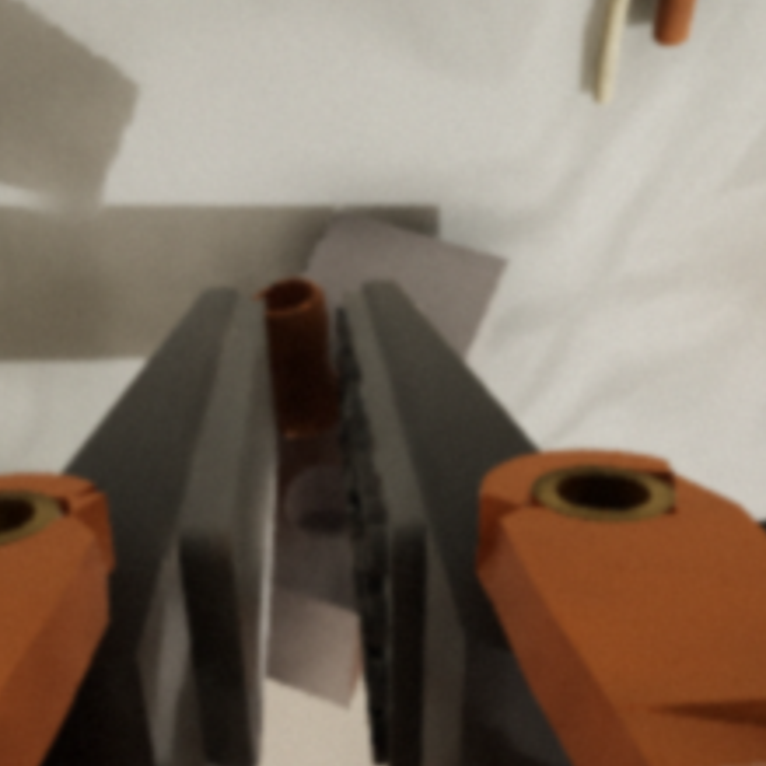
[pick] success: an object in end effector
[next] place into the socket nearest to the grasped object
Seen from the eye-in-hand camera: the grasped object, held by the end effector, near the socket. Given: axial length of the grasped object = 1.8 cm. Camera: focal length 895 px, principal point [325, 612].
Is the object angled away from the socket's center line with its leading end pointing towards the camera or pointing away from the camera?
towards
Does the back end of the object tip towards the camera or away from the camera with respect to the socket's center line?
away
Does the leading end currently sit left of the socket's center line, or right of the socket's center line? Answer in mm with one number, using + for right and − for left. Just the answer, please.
-2
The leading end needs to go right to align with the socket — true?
yes
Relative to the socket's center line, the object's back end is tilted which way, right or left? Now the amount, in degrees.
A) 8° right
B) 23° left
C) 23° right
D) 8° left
D
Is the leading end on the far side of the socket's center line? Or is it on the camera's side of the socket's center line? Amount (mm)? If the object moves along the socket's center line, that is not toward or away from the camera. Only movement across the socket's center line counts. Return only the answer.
far side, 9 mm
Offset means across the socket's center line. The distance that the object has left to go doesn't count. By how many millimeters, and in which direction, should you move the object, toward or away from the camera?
9 mm toward the camera
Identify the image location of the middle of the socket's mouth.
[327, 498]
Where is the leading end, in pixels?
[310, 420]
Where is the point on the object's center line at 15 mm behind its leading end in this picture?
[290, 315]
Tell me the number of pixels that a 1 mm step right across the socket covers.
8.0
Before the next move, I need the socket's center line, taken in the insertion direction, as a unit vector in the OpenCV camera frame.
[-0.01, 0.44, 0.90]
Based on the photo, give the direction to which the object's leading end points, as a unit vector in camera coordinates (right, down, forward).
[0.14, 0.63, 0.76]
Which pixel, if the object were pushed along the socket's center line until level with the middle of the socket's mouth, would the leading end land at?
[310, 439]
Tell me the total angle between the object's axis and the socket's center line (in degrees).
16°
